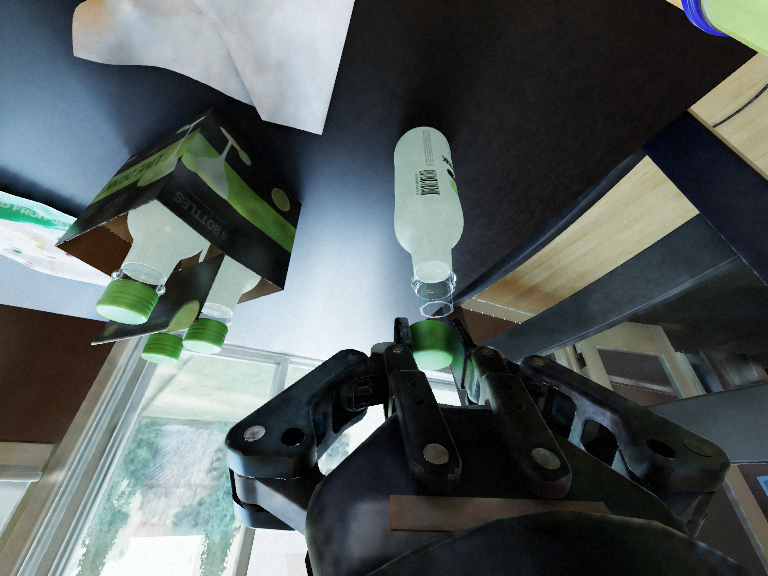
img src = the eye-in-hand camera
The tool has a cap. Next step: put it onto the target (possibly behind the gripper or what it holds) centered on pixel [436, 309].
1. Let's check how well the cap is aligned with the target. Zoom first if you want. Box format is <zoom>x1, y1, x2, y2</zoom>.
<zoom>370, 270, 480, 380</zoom>
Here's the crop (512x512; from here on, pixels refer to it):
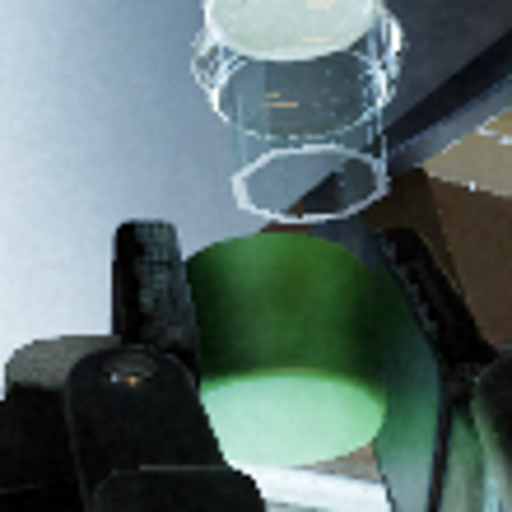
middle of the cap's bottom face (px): (268, 288)
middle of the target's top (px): (310, 184)
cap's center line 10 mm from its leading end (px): (274, 362)
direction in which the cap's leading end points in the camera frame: [0.02, -0.77, 0.64]
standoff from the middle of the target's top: 13.9 mm
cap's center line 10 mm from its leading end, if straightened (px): (274, 366)
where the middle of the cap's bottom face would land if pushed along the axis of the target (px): (260, 187)

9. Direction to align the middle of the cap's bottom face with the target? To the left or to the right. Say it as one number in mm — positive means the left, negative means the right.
-6.2

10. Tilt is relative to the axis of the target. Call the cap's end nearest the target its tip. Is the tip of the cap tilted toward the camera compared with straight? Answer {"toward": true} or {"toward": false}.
{"toward": false}

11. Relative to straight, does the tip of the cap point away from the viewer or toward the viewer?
away
